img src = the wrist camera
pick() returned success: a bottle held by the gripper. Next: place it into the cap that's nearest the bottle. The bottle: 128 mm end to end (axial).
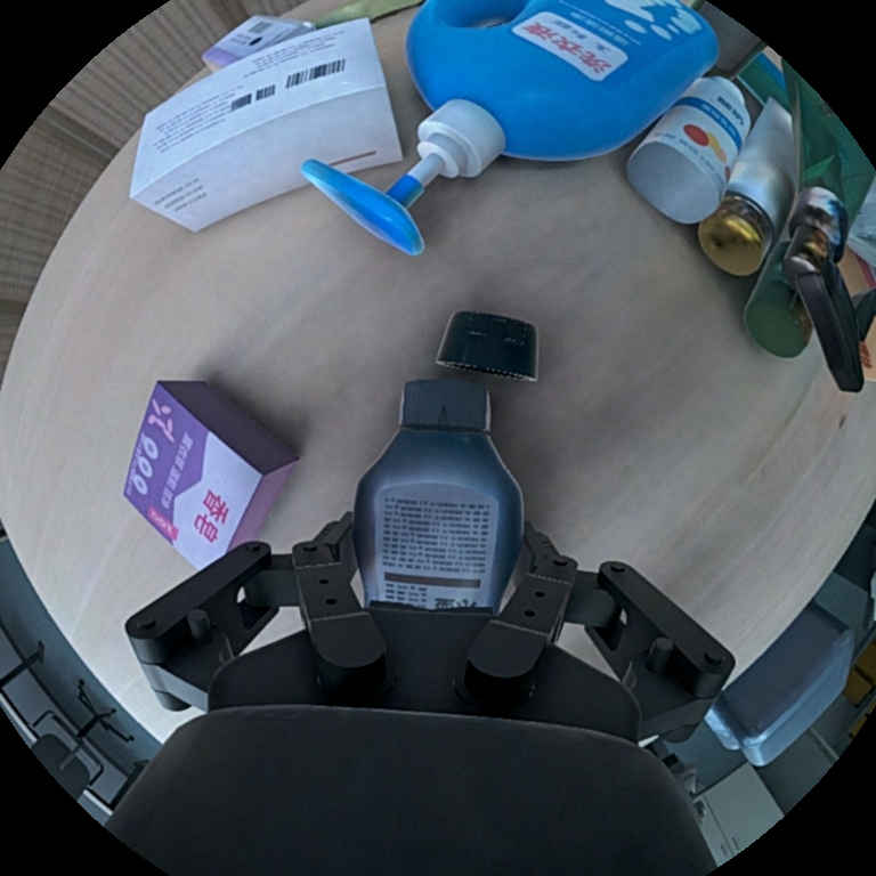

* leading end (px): [446, 388]
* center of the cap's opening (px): [485, 371]
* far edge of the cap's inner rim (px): [483, 372]
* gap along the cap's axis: 9.2 mm
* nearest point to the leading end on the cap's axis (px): [481, 394]
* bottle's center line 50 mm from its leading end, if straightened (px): [426, 507]
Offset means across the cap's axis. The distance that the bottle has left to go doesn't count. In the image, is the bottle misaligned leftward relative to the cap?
Yes
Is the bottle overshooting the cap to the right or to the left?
left
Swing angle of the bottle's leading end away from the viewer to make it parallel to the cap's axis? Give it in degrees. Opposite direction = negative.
-12
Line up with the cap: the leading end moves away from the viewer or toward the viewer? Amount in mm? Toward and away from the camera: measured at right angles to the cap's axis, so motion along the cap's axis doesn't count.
Unclear from this view: somewhere between 15.0 mm toward and 12.0 mm away. I'd look again from closer, or from another side.
